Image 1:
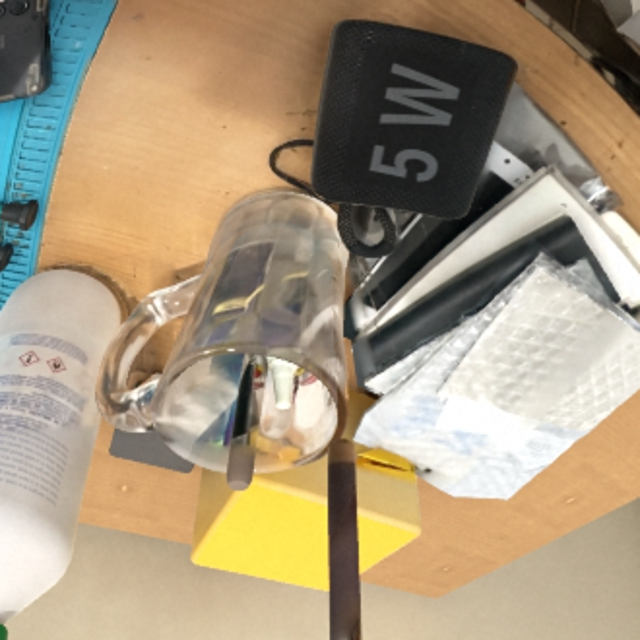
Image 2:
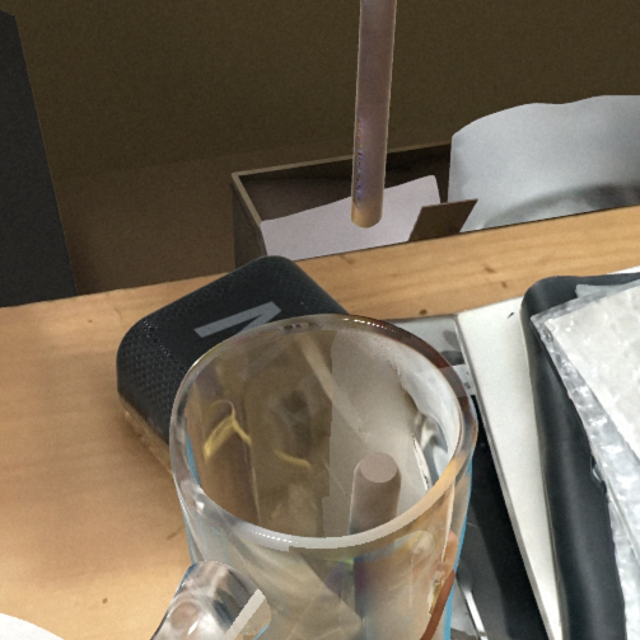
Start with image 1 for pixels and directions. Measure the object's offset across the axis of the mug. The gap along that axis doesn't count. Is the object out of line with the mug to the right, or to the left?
right

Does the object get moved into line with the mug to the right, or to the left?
left

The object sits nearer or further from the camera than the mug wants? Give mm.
Nearer, 23.5 mm.
